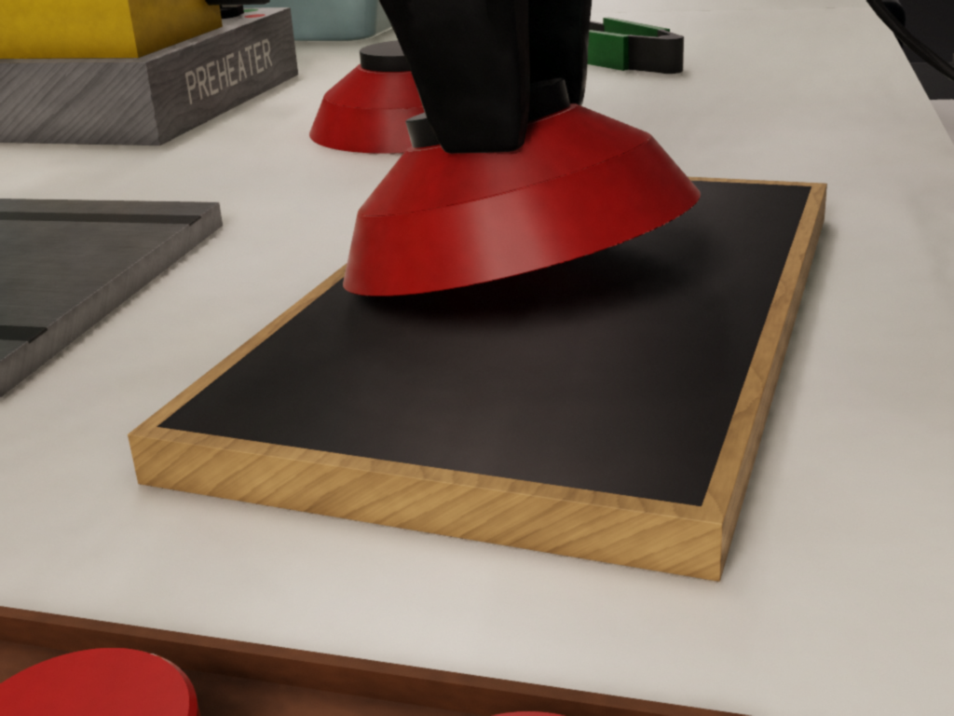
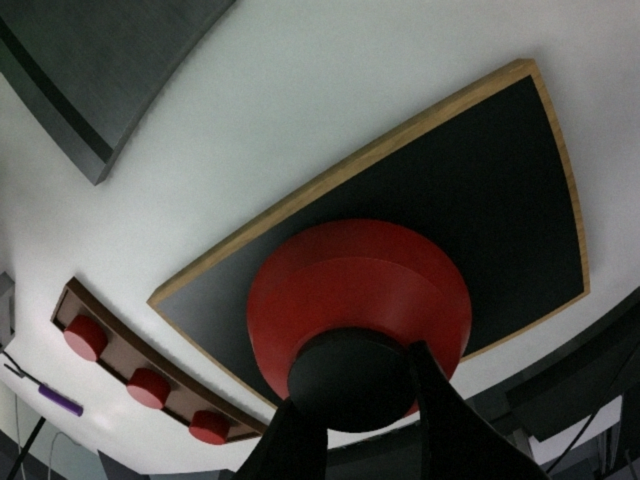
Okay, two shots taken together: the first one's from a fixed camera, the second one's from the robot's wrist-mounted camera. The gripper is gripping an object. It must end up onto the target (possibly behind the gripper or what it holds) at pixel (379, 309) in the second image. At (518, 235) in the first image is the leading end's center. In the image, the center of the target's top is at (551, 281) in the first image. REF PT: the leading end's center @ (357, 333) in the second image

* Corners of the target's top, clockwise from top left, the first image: (123, 434), (469, 165), (828, 182), (724, 525)
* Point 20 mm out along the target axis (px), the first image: (549, 218)
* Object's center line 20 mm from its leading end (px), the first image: (501, 168)
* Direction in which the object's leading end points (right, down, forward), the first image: [0.25, 0.93, 0.27]
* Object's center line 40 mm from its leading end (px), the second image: (351, 392)
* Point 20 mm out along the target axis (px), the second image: (382, 339)
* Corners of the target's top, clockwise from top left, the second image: (144, 302), (534, 56), (591, 293), (289, 420)
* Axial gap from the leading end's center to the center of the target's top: 17 mm
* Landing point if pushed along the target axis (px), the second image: (357, 308)
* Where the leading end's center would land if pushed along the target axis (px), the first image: (521, 290)

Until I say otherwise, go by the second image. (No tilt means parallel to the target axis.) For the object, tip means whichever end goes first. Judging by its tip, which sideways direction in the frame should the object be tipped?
Left

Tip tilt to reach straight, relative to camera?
14° toward the camera.

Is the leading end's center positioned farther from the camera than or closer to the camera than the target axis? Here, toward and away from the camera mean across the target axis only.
Closer
